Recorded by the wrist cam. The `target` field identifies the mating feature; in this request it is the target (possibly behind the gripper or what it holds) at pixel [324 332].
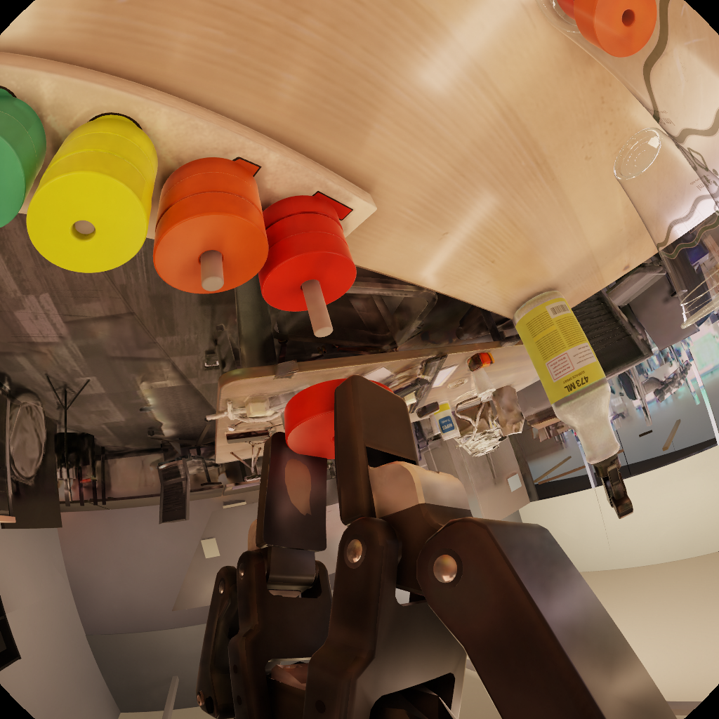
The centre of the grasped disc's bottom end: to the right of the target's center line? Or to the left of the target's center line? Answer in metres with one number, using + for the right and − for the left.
-0.0018
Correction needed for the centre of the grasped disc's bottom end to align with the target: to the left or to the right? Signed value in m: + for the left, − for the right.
-0.0018
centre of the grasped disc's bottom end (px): [340, 409]
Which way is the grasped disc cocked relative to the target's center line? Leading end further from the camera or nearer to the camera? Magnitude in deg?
further, 16°
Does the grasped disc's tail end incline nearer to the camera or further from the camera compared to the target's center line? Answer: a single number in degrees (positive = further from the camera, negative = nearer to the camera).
-16
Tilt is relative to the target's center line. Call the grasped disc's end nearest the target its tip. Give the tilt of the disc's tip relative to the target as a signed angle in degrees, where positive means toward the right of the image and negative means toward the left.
+7°
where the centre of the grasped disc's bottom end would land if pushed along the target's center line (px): [319, 336]
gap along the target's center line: 0.0274 m
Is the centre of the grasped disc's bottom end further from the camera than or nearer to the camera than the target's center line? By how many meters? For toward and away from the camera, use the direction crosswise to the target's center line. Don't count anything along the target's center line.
further, 0.0020 m
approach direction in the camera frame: [-0.29, -0.89, 0.35]
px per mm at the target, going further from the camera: 1.3
